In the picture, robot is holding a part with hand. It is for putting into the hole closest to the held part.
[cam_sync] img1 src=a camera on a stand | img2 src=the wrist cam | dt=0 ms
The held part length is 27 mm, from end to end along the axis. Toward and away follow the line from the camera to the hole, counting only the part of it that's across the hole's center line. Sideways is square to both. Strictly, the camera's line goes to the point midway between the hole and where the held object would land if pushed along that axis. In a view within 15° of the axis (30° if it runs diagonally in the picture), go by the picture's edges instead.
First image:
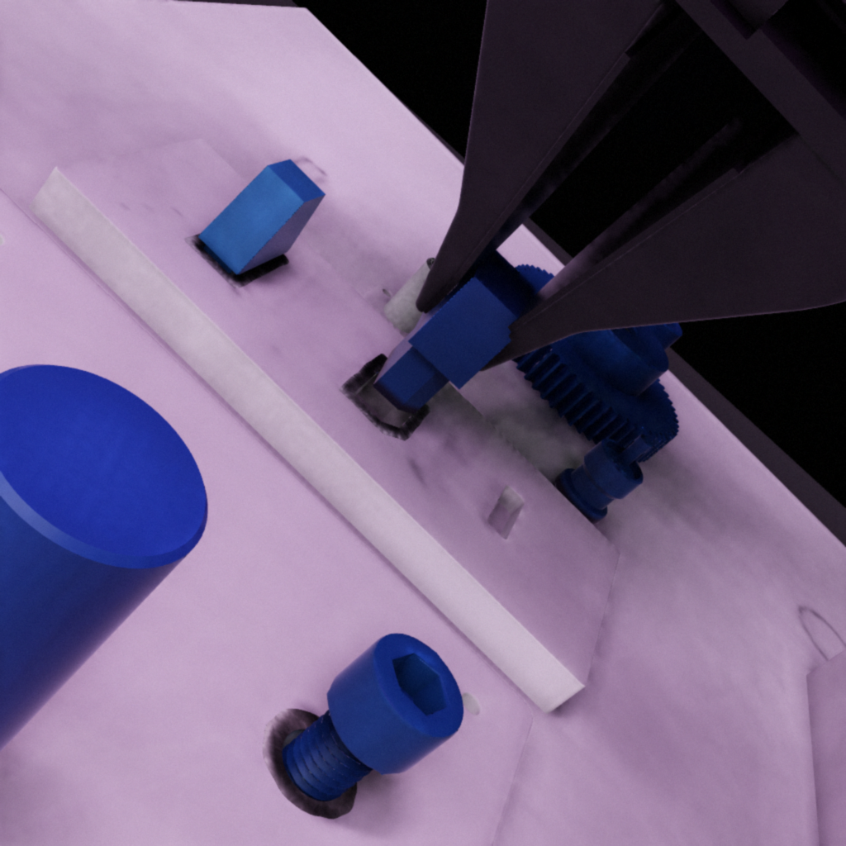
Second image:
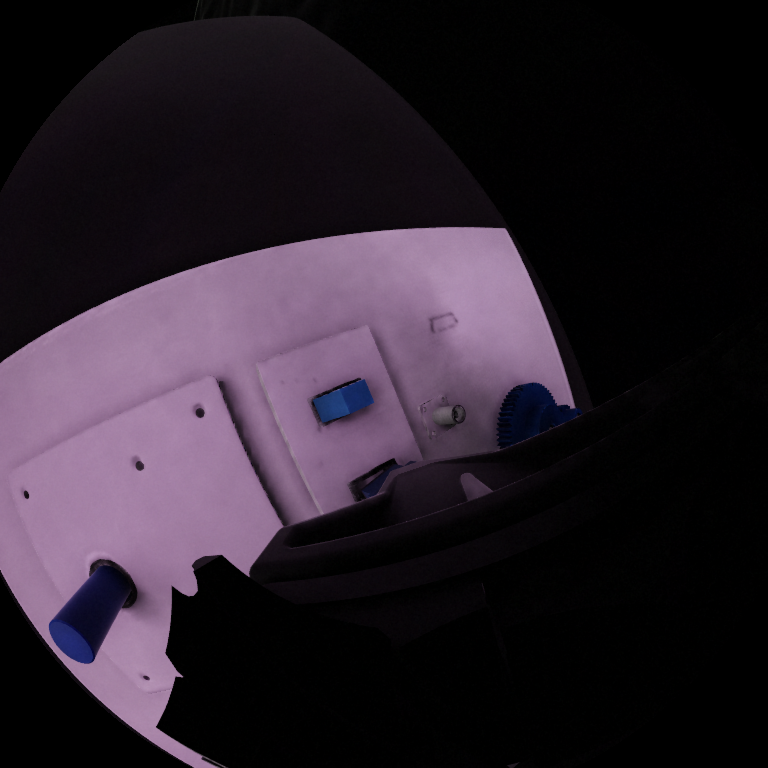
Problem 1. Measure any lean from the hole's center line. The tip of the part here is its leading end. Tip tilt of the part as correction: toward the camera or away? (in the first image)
As correction, the tip should be tilted 2° away from the camera.
